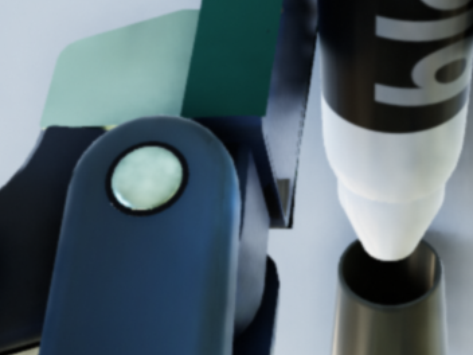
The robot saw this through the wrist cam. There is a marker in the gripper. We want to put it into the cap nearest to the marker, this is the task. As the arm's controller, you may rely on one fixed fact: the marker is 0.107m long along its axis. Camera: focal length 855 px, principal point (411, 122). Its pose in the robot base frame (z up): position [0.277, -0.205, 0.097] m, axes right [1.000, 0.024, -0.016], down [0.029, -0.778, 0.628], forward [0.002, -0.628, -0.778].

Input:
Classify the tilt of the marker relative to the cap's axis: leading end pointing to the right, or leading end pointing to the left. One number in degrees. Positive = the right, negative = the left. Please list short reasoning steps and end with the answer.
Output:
Leading end at (389, 239)
30 mm back along its center line: (395, 74)
If it were straight, that would be at (391, 66)
The difference has a component of 4.0 px to the right
At about 8.26 px/mm, that's 4.0 / 8.26 = 0.5 mm
Its back end leans asin(0.5 / 30) = 1° that way, so its leading end points to the left
=> -1
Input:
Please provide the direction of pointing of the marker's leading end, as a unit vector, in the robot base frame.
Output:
[-0.02, -1.00, -0.04]
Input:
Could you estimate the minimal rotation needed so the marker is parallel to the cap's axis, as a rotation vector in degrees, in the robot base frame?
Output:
[-3, 0, 1]
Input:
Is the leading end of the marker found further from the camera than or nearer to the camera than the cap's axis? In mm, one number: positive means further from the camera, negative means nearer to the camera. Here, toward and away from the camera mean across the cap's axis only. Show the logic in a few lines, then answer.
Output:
Leading end at (389, 239), cap at (390, 267)
Gap along the axis ≈ 8.5 mm
Pushed straight in, it lands at (388, 278)
Its miss has a component of 11.1 px nearer to the camera
Scale that way ≈ 5.04 px/mm
Offset = 11.1 / 5.04 = 2.2 mm
=> -2.2
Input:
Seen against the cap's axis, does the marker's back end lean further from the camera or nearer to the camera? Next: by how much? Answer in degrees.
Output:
nearer, 3°
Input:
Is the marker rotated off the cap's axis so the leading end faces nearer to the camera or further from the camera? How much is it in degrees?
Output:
further, 3°
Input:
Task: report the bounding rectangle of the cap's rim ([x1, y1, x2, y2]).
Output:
[341, 232, 438, 305]
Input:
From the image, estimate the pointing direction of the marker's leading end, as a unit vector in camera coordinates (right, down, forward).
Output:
[-0.04, 0.75, 0.66]
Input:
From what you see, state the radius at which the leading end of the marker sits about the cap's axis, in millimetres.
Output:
2.2 mm
